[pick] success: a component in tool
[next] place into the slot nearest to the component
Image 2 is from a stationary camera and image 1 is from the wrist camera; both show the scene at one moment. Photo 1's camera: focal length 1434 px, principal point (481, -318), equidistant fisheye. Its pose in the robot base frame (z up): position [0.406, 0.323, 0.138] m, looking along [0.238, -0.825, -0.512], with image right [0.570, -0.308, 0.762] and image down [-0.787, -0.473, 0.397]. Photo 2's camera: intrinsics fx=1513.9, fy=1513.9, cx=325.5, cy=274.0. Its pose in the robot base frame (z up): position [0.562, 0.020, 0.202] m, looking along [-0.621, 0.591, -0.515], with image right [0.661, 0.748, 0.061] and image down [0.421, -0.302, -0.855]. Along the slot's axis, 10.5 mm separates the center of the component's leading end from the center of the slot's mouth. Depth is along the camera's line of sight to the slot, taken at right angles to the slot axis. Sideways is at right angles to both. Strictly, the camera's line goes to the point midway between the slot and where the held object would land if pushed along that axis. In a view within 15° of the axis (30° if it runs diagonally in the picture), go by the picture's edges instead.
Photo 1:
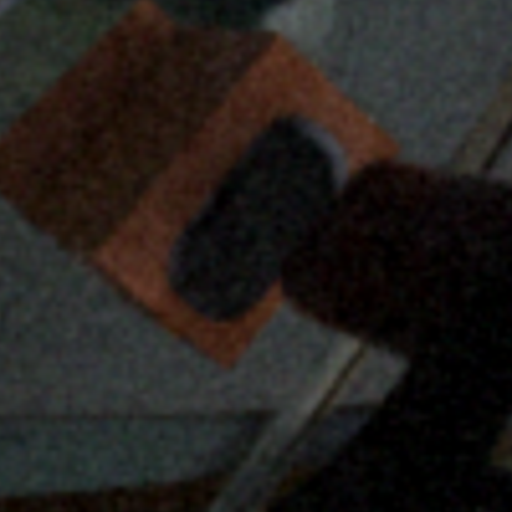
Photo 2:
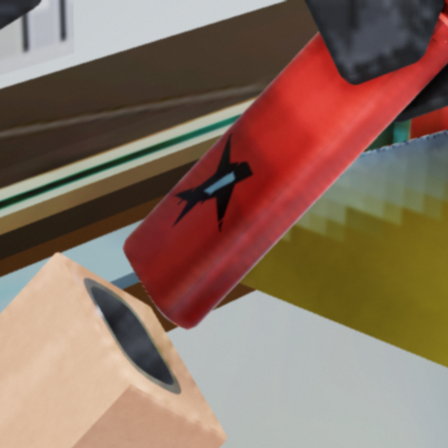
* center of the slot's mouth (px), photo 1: (259, 218)
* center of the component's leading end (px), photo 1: (342, 236)
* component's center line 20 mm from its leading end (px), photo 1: (414, 258)
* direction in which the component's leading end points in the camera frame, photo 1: [-0.50, 0.21, 0.84]
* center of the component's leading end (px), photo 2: (153, 289)
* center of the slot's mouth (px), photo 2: (131, 334)
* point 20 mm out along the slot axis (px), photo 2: (206, 253)
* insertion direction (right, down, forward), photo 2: [-0.68, 0.72, 0.16]
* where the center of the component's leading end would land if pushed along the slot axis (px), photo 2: (113, 332)
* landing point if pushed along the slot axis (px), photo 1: (310, 225)
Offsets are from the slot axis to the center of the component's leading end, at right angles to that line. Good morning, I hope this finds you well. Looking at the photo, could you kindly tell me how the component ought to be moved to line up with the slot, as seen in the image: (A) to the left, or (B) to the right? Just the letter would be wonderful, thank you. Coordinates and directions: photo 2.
B
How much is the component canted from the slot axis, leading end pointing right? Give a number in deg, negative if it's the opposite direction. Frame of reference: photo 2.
0
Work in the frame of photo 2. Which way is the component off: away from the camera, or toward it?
toward
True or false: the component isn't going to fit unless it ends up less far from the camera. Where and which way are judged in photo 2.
False
